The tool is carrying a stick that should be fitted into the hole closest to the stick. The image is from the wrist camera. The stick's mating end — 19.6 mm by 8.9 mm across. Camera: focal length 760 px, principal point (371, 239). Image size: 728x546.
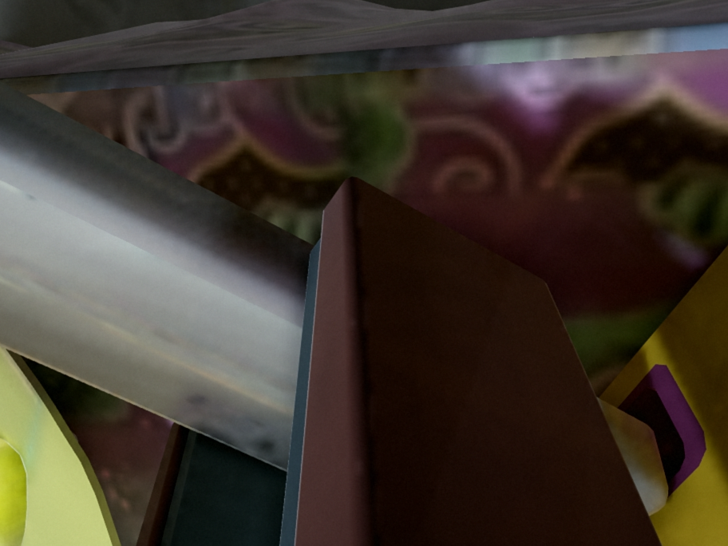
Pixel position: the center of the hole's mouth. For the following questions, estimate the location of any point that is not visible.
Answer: (606, 486)

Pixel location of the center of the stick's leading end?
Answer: (602, 510)

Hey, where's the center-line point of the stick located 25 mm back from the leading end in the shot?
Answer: (393, 406)

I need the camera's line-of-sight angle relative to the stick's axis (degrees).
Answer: 52°

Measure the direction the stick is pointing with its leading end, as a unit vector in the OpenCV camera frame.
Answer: [0.85, 0.47, 0.25]

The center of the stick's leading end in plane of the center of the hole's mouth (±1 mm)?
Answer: Yes

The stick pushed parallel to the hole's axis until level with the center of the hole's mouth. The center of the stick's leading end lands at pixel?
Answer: (609, 512)

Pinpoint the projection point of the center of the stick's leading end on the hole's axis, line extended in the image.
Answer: (599, 484)

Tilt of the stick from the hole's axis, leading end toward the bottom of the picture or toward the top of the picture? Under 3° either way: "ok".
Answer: Down

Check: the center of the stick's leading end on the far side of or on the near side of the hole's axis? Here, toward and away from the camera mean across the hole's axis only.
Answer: Near side

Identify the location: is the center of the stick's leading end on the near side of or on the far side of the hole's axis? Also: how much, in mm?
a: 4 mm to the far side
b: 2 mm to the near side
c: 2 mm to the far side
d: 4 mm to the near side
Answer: b

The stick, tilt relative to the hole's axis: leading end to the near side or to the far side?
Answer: Far side

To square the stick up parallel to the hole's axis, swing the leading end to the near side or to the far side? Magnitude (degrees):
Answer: Near side, 2°

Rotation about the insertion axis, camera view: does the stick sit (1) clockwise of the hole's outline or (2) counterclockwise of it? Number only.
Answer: 1

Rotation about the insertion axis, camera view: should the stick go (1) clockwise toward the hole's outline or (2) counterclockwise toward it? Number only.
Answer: 2

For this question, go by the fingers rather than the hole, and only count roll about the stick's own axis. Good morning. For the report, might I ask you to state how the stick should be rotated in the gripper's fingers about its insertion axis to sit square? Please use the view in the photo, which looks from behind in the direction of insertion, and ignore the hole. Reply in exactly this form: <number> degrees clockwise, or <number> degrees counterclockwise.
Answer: 5 degrees counterclockwise
